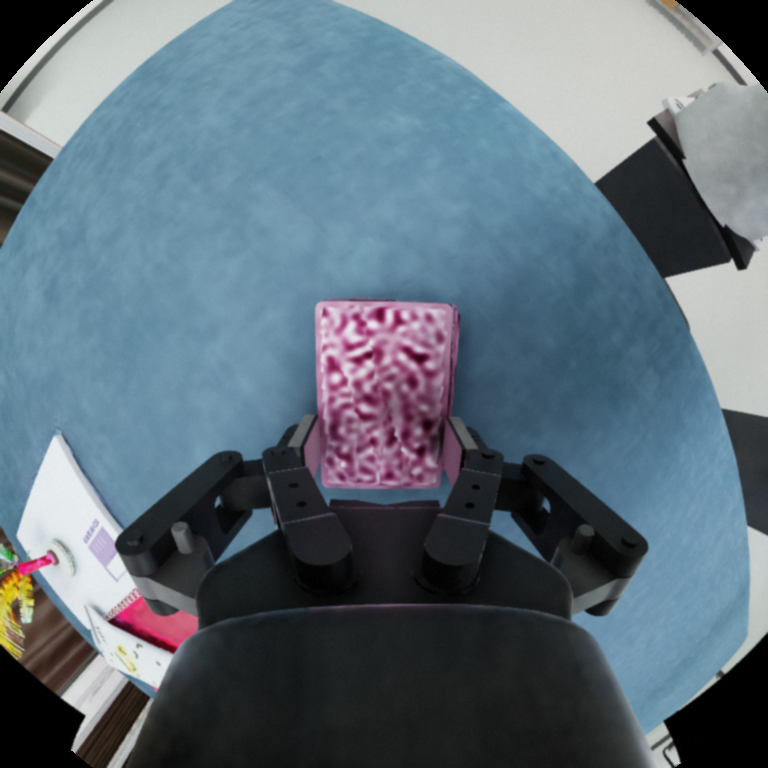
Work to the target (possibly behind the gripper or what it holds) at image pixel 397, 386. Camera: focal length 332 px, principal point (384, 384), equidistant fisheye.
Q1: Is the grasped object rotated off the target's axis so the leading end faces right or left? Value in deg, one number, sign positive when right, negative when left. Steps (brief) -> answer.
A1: Leading end at (384, 398)
10 mm back along its center line: (385, 404)
If it were straight, that would be at (384, 401)
The difference has a component of 0.2 px right
At about 2.29 px/mm, that's 0.2 / 2.29 = 0.1 mm
Its rear end leans asin(0.1 / 10) = 1° that way, so its leading end points left
Answer: -1
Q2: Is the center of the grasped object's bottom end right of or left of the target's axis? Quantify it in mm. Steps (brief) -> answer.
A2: Leading end at (384, 398), target at (397, 386)
Gap along the axis ≈ 17.6 mm
Pushed straight on, it lands at (384, 394)
Its miss has a component of 13.1 px left
Scale that way ≈ 1.93 px/mm
Offset = 13.1 / 1.93 = 6.8 mm
Answer: 6.8 mm left
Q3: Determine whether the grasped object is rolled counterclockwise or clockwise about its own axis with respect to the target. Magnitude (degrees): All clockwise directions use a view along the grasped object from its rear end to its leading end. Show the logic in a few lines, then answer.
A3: Across its leading end, its midline runs from (321, 395) to (447, 400)
Matched to the target, that would run from (321, 394) to (447, 401)
So it's rolled about 1° counterclockwise
Answer: 1° counterclockwise
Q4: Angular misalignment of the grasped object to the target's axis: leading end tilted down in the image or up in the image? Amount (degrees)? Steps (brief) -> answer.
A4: Leading end at (384, 398)
10 mm back along its center line: (385, 404)
If it were straight, that would be at (384, 401)
The difference has a component of 3.7 px down in the image
At about 2.26 px/mm, that's 3.7 / 2.26 = 1.6 mm
Its rear end leans asin(1.6 / 10) = 9° that way, so its leading end points up in the image
Answer: 9° up
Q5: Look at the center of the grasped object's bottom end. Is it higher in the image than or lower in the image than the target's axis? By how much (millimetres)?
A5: 3.8 mm lower
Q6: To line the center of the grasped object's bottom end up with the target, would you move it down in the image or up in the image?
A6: Up
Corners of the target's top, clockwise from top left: (345, 296), (458, 304), (446, 471), (336, 466)
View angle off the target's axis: 6°
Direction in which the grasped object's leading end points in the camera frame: [-0.02, -0.24, 0.97]
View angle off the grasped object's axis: 17°
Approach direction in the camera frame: [-0.01, -0.08, 1.00]
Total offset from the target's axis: 7.8 mm
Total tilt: 9°
